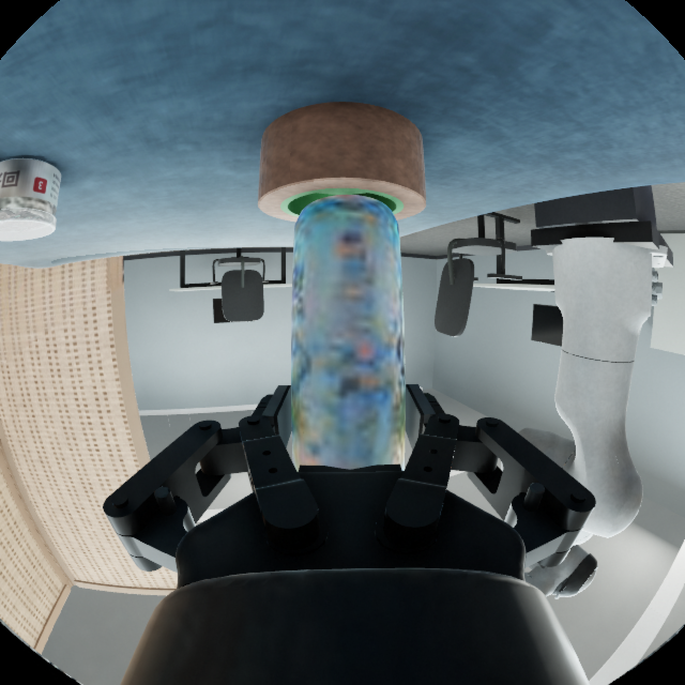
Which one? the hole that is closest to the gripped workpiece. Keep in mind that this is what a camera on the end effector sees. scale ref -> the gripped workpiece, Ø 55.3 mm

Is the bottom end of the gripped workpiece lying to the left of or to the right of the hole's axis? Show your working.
Leading end at (346, 218), hole at (342, 207)
Gap along the axis ≈ 8.3 mm
Pushed straight in, it lands at (346, 204)
Its miss has a component of 4.3 px right
Scale that way ≈ 1.81 px/mm
Offset = 4.3 / 1.81 = 2.4 mm
Final answer: Right
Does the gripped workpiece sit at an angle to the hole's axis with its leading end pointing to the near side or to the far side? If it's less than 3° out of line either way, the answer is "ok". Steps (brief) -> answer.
If it were straight, the gripped workpiece would be seen about 76° from end-on
It's seen about 62° from end-on
Its tail end leans 76 - 62 = 14° to the near side, so its leading end points to the far side
Final answer: Far side
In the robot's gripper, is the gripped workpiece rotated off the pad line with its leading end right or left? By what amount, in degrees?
0°
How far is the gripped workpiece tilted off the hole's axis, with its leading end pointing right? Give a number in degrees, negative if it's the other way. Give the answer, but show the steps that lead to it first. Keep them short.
Leading end at (346, 218)
50 mm back along its center line: (347, 308)
If it were straight, that would be at (346, 309)
The difference has a component of 0.6 px right
At about 1.93 px/mm, that's 0.6 / 1.93 = 0.3 mm
Its tail end leans asin(0.3 / 50) = 0° that way
Final answer: 0
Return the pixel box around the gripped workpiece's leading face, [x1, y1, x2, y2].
[298, 193, 394, 237]
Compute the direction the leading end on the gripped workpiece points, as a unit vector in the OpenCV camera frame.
[-0.01, -1.00, 0.09]
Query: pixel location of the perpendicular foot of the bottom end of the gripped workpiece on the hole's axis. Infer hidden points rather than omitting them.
(342, 221)
